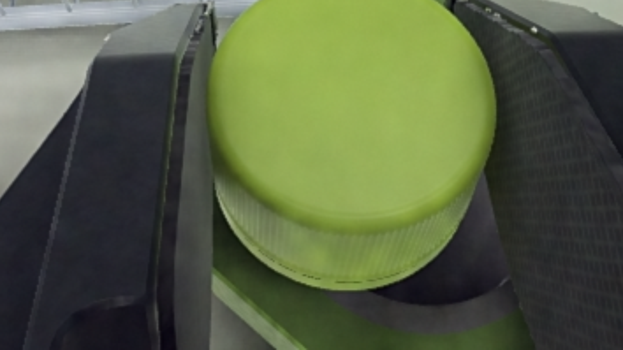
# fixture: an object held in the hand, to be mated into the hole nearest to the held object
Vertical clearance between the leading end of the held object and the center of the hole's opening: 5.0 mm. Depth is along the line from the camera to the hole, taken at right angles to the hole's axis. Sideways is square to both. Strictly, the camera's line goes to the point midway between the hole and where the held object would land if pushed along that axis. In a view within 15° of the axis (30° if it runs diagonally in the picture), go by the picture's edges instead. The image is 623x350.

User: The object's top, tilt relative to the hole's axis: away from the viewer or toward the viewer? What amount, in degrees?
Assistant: Away, 8°
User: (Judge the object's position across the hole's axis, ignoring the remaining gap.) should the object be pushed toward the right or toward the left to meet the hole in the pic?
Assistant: toward the right
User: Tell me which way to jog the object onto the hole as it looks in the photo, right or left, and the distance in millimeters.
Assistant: Right, 8.9 millimeters
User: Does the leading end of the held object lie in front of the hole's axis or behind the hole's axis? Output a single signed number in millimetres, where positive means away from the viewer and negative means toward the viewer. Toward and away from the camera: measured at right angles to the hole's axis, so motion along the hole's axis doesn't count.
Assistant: -4.1
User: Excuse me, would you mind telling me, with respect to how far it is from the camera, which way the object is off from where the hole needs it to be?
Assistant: Too near the camera
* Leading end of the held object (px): (340, 160)
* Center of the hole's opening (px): (420, 166)
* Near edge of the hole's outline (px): (380, 296)
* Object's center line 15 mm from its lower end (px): (348, 100)
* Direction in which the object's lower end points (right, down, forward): [0.01, 0.58, 0.81]
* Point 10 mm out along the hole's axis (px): (431, 141)
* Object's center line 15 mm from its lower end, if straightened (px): (348, 119)
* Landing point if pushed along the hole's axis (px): (339, 172)
